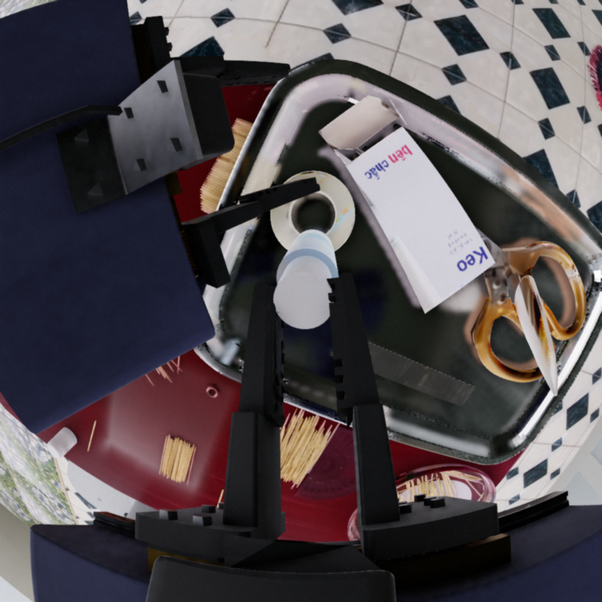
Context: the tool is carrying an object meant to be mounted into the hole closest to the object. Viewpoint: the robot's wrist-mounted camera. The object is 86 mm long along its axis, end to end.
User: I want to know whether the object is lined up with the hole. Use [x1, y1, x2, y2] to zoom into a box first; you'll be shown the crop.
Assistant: [200, 150, 410, 360]
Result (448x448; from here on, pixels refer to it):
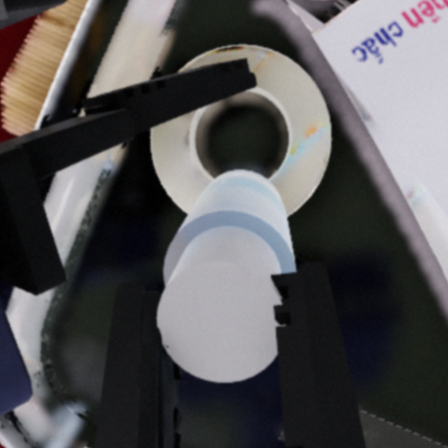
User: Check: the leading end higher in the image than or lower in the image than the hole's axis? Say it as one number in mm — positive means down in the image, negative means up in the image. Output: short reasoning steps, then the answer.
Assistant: Leading end at (241, 210), hole at (240, 137)
Gap along the axis ≈ 4.2 mm
Pushed straight in, it lands at (242, 209)
Its miss has a component of 72.4 px down in the image
Scale that way ≈ 3.83 px/mm
Offset = 72.4 / 3.83 = 18.9 mm
Answer: 18.9
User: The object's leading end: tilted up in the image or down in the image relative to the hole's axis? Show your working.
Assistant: Leading end at (241, 210)
50 mm back along its center line: (232, 257)
If it were straight, that would be at (236, 233)
The difference has a component of 24.1 px down in the image
At about 5.52 px/mm, that's 24.1 / 5.52 = 4.4 mm
Its back end leans asin(4.4 / 50) = 5° that way, so its leading end points up in the image
Answer: up
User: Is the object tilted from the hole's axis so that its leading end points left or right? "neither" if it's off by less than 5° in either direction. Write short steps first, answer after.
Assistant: Leading end at (241, 210)
50 mm back along its center line: (232, 257)
If it were straight, that would be at (236, 233)
The difference has a component of 3.4 px left
At about 5.58 px/mm, that's 3.4 / 5.58 = 0.6 mm
Its back end leans asin(0.6 / 50) = 1° that way, so its leading end points right
Answer: neither
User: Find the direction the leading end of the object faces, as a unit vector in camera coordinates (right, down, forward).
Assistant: [0.07, -0.33, 0.94]
